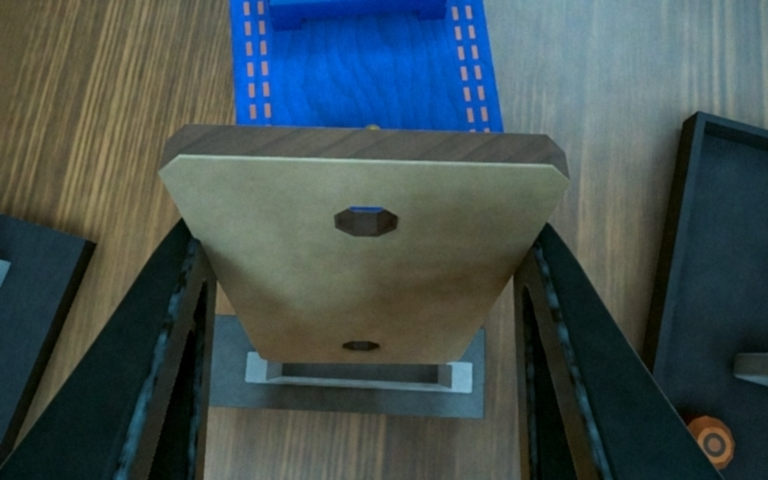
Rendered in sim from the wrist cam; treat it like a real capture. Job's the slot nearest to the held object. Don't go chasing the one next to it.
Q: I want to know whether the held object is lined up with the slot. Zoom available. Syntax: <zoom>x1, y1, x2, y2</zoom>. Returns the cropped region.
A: <zoom>170, 30, 620, 480</zoom>
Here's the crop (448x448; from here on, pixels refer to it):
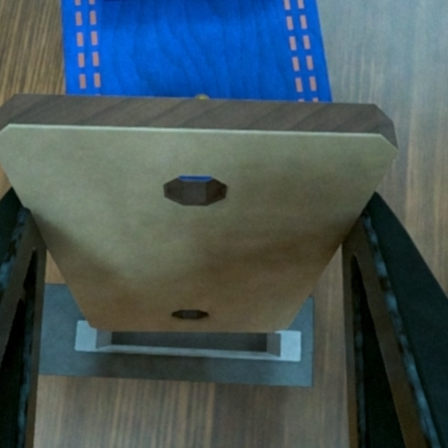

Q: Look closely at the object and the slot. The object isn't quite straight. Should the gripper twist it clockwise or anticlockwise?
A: clockwise

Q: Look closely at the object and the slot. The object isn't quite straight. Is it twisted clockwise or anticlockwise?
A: anticlockwise

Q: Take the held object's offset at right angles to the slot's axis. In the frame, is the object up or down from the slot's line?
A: It's up from the line in the frame.

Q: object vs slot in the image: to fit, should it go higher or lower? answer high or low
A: low

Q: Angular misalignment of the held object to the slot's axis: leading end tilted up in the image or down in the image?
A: Down

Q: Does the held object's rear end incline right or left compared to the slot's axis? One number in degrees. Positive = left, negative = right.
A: -1

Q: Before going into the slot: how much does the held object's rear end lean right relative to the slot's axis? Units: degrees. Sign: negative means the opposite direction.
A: 1
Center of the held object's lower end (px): (189, 322)
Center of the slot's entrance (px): (189, 340)
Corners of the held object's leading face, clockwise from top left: (102, 311), (276, 313), (277, 333), (100, 331)
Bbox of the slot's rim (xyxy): [95, 324, 281, 357]
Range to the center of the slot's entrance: 18.2 cm
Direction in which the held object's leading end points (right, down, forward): [-0.05, 0.46, 0.88]
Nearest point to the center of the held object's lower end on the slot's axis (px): (188, 342)
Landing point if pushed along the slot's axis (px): (189, 322)
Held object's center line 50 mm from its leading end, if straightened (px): (188, 321)
